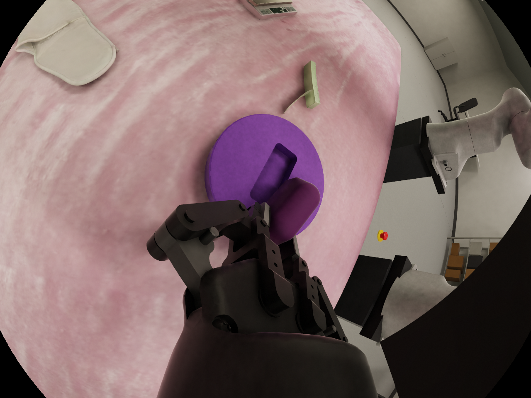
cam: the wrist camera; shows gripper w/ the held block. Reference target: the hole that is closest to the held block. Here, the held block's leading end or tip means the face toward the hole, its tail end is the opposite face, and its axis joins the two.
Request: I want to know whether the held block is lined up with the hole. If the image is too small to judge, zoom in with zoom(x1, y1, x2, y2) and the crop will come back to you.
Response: zoom(140, 120, 350, 330)
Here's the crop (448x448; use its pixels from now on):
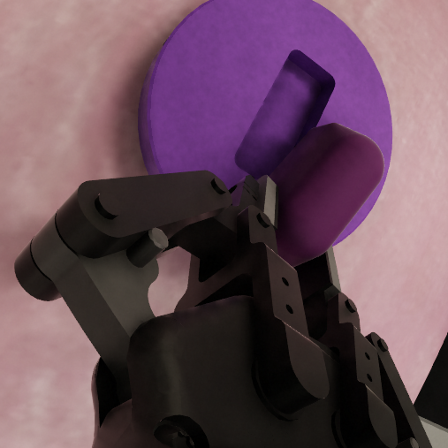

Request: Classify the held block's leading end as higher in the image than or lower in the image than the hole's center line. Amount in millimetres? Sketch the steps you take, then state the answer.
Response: Leading end at [292, 194], hole at [289, 117]
Gap along the axis ≈ 2.1 mm
Pushed straight in, it lands at [289, 194]
Its miss has a component of 76.0 px toward the bottom of the picture
Scale that way ≈ 2.22 px/mm
Offset = 76.0 / 2.22 = 34.2 mm
Final answer: Lower, 34.2 mm

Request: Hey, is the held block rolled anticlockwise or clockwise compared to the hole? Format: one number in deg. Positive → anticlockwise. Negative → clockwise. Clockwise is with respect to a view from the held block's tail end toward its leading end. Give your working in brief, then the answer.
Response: Across its leading end, its midline runs from [245, 248] to [333, 144]
Matched to the hole, that would run from [259, 259] to [321, 134]
So it's rolled about 14° clockwise
Final answer: -14

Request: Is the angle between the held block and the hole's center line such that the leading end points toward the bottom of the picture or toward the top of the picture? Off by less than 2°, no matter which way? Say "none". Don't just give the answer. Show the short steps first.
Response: Leading end at [292, 194]
30 mm back along its center line: [327, 194]
If it were straight, that would be at [331, 193]
The difference has a component of 0.1 px toward the bottom of the picture
At about 2.59 px/mm, that's 0.1 / 2.59 = 0.0 mm
Its tail end leans asin(0.0 / 30) = 0° that way
Final answer: none

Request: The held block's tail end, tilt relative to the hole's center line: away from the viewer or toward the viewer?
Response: Toward

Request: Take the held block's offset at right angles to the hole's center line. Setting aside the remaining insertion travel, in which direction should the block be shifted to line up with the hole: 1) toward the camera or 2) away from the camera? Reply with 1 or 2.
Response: 2

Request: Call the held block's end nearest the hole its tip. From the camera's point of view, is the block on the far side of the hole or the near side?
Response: The near side

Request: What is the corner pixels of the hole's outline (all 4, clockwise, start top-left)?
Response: [293, 45], [338, 80], [283, 195], [230, 162]

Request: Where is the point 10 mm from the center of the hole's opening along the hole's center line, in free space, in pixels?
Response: [300, 113]

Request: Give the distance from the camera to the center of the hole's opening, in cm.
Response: 19.8 cm

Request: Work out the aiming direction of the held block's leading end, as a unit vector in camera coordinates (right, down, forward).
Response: [-0.41, 0.05, 0.91]
